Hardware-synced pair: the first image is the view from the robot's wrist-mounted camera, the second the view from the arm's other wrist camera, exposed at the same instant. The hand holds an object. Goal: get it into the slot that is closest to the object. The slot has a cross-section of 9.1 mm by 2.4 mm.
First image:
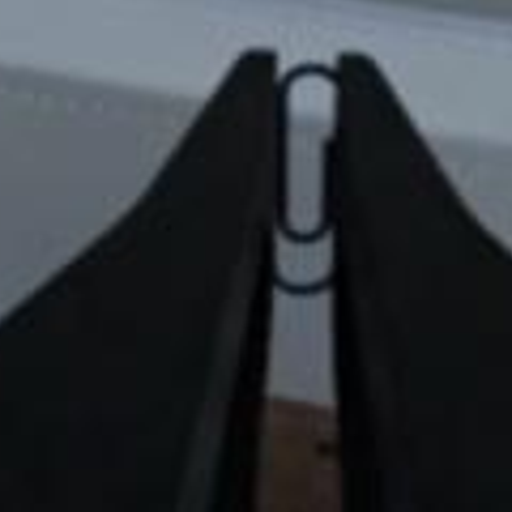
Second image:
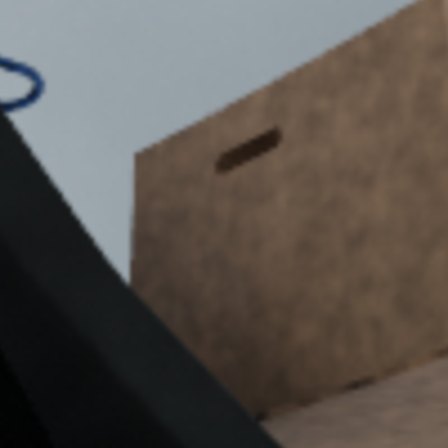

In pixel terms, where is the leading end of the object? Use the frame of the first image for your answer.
[303, 294]

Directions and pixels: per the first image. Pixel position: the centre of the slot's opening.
[355, 454]

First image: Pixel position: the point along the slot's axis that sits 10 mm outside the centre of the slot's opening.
[374, 394]

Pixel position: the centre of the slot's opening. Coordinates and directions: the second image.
[248, 150]

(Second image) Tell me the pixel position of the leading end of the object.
[38, 97]

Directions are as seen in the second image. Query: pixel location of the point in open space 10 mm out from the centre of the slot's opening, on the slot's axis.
[179, 116]

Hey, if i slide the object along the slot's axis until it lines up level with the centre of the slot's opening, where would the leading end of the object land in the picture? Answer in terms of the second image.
[181, 166]

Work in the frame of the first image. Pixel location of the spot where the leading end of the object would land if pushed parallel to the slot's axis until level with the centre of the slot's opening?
[270, 424]

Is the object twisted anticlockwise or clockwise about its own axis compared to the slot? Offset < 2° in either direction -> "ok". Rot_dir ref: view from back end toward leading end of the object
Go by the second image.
anticlockwise

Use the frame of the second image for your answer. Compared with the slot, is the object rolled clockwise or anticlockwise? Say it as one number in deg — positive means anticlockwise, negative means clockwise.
7

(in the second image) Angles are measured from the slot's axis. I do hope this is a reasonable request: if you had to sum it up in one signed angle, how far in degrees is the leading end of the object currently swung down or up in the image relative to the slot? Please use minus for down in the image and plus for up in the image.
+8°

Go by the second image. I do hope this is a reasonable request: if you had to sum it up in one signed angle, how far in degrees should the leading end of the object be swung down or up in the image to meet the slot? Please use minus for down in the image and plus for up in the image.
-8°

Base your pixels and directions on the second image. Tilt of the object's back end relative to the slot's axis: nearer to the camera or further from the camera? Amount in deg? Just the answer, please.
6° further

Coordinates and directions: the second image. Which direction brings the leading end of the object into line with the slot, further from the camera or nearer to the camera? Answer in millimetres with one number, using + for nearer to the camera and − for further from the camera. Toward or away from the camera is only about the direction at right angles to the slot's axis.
8.9

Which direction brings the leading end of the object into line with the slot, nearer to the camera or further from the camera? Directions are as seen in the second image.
nearer
